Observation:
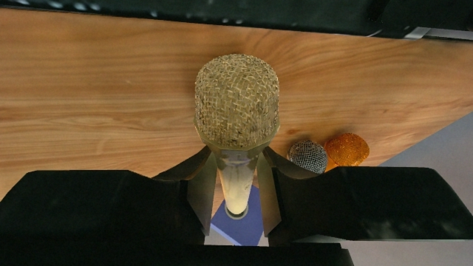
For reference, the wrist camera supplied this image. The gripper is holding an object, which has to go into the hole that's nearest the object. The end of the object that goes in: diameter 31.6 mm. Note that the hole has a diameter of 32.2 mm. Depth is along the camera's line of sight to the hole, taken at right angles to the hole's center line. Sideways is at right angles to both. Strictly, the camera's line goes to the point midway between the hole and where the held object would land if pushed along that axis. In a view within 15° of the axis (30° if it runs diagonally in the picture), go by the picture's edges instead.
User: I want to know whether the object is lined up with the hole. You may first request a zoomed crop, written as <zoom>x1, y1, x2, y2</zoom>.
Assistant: <zoom>190, 160, 290, 260</zoom>
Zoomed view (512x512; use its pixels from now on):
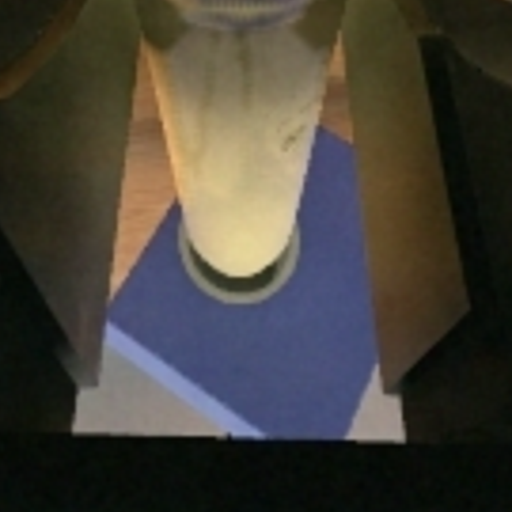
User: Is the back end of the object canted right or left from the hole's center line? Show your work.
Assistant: Leading end at [239, 233]
50 mm back along its center line: [239, 183]
If it were straight, that would be at [260, 183]
The difference has a component of 19.0 px left
At about 3.87 px/mm, that's 19.0 / 3.87 = 4.9 mm
Its back end leans asin(4.9 / 50) = 6° that way, so its leading end points right
Answer: left
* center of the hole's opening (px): [239, 236]
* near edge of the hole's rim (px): [218, 288]
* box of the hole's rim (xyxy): [187, 183, 290, 293]
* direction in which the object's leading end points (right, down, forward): [0.00, 0.62, 0.79]
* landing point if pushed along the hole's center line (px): [238, 235]
